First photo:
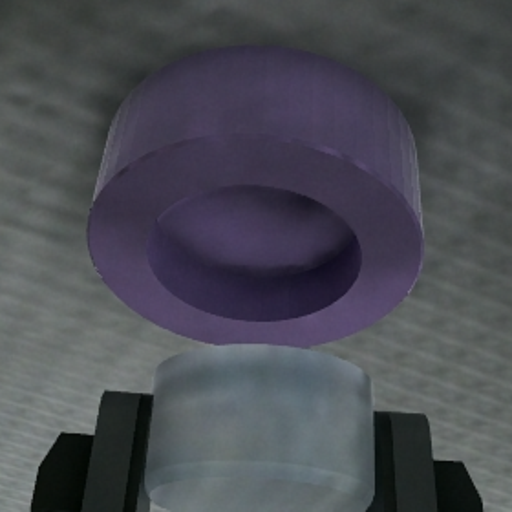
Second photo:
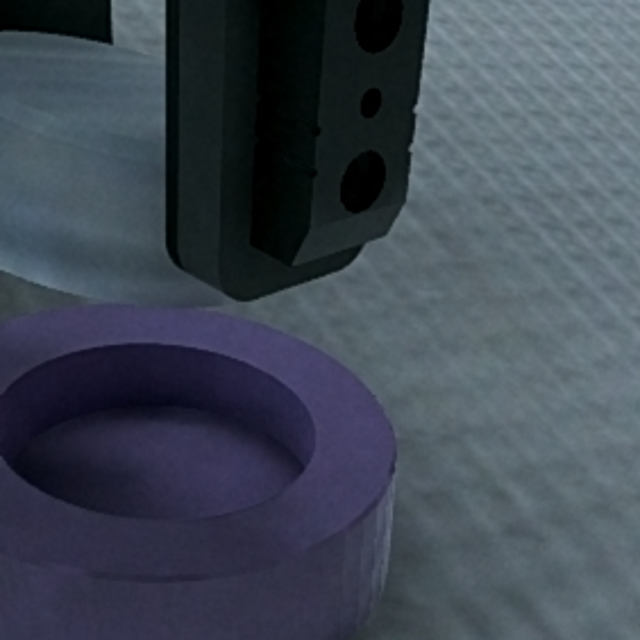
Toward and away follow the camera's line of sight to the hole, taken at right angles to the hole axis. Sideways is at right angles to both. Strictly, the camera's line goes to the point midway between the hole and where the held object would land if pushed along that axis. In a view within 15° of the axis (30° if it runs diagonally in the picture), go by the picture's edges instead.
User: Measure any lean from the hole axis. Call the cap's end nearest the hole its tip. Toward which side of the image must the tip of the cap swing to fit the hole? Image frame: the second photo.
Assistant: Right

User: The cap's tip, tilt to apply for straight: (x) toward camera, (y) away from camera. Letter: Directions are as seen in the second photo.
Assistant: y

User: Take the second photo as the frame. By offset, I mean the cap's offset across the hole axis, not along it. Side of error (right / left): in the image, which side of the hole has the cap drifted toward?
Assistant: Left

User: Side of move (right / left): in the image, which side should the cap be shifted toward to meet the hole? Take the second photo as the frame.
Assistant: Right

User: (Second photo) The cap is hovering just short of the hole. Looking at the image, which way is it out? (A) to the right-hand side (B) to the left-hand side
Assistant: B
